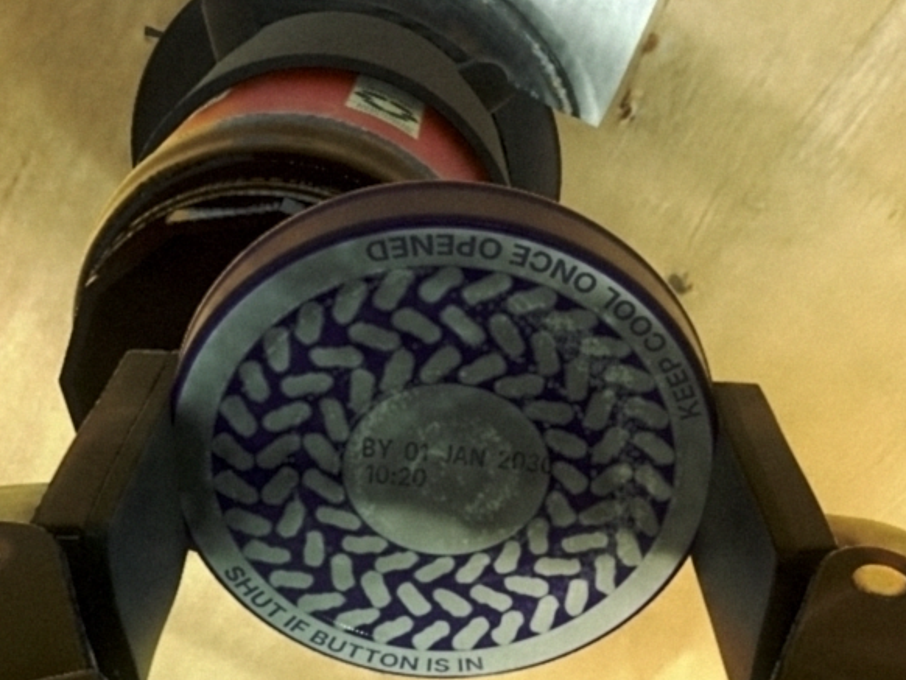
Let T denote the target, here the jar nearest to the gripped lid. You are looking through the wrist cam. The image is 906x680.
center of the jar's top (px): (267, 406)
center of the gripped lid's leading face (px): (448, 436)
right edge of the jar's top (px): (464, 448)
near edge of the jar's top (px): (302, 214)
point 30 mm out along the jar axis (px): (228, 512)
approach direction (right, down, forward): [-0.05, -0.46, 0.88]
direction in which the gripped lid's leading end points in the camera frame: [-0.05, -0.53, 0.84]
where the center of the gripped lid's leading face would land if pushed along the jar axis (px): (452, 348)
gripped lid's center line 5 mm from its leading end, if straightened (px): (447, 455)
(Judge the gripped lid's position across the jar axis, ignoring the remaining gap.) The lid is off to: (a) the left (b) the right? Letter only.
b
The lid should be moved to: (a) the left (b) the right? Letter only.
a
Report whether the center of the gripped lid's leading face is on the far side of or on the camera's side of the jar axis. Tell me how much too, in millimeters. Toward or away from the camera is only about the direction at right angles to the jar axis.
15.4 mm to the camera's side
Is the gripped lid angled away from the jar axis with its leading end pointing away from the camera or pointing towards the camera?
towards
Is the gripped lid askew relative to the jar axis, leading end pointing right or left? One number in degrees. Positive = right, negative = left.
-1
